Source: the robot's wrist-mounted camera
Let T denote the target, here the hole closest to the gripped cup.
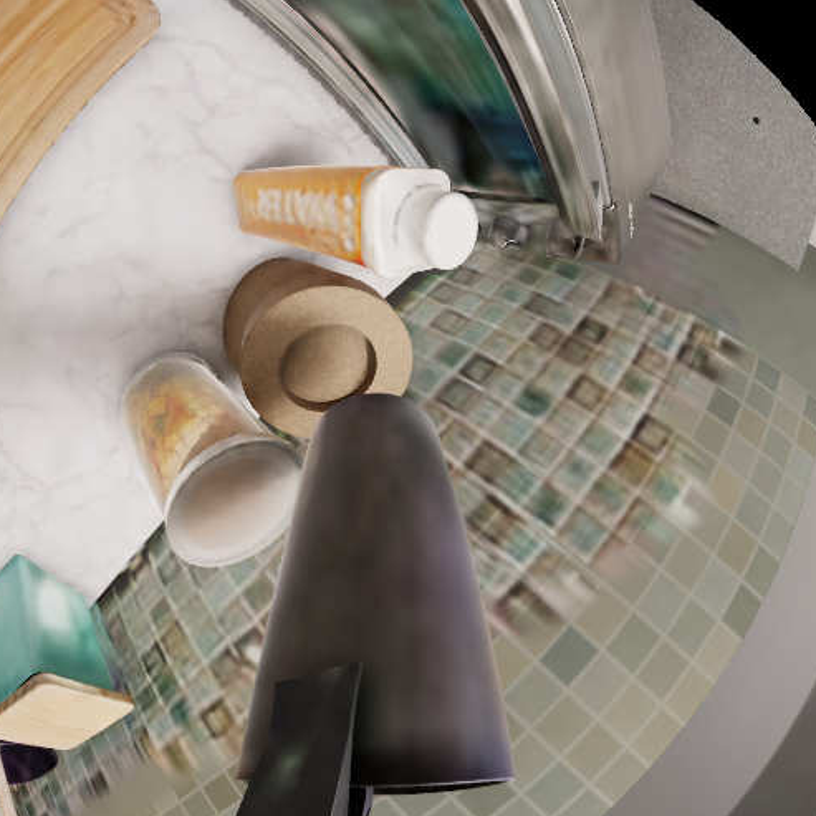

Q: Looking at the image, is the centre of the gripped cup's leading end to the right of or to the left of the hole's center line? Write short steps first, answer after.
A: Leading end at (373, 445), hole at (328, 370)
Gap along the axis ≈ 101.6 mm
Pushed straight in, it lands at (343, 361)
Its miss has a component of 17.5 px right
Scale that way ≈ 1.33 px/mm
Offset = 17.5 / 1.33 = 13.2 mm
Final answer: right

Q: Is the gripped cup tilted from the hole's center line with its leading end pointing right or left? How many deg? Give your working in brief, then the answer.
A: Leading end at (373, 445)
50 mm back along its center line: (375, 513)
If it were straight, that would be at (395, 511)
The difference has a component of 20.5 px left
At about 2.14 px/mm, that's 20.5 / 2.14 = 9.6 mm
Its back end leans asin(9.6 / 50) = 11° that way, so its leading end points right
Final answer: right, 11 degrees

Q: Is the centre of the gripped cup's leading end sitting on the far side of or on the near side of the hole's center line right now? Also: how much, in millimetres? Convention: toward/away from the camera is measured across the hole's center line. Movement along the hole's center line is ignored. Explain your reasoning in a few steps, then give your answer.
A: Leading end at (373, 445), hole at (328, 370)
Gap along the axis ≈ 101.6 mm
Pushed straight in, it lands at (343, 361)
Its miss has a component of 4.1 px to the near side
Scale that way ≈ 1.15 px/mm
Offset = 4.1 / 1.15 = 3.6 mm
Final answer: near side, 3.6 mm
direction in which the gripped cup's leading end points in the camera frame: [0.05, -0.70, 0.71]
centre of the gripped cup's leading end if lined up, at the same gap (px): (352, 456)
